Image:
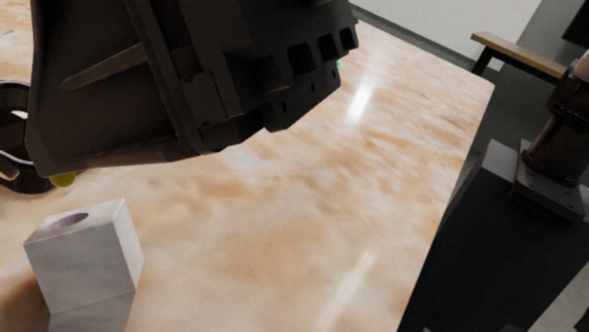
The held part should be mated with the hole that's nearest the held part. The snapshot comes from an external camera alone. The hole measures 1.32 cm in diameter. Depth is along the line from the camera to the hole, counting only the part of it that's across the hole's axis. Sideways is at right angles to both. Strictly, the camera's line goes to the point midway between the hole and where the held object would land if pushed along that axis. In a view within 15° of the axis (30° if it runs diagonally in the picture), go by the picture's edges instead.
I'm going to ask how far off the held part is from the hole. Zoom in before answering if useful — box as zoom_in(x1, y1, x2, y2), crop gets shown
zoom_in(20, 150, 140, 270)
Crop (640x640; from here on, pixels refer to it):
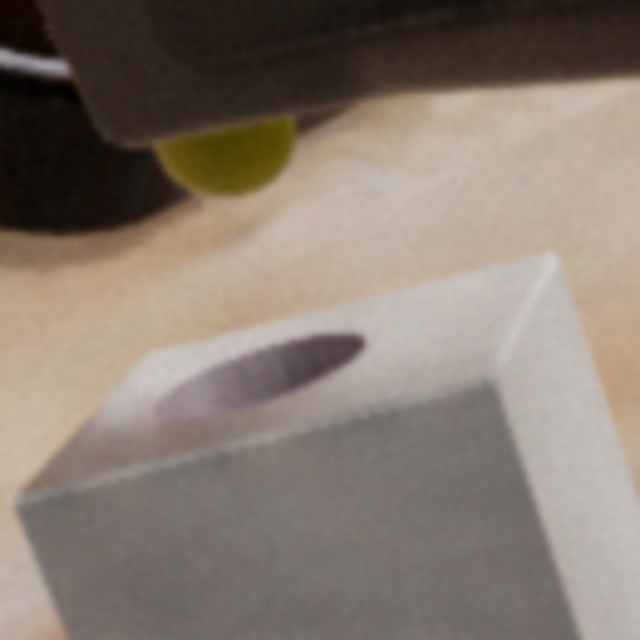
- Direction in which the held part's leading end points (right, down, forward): [0.21, 0.93, 0.29]
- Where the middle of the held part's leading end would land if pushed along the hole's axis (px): [318, 385]
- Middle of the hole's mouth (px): [261, 374]
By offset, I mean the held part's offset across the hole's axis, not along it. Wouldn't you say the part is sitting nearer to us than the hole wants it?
Yes
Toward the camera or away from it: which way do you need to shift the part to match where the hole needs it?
Away
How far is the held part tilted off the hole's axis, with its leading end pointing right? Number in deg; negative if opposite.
1
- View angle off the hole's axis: 75°
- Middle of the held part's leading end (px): [249, 194]
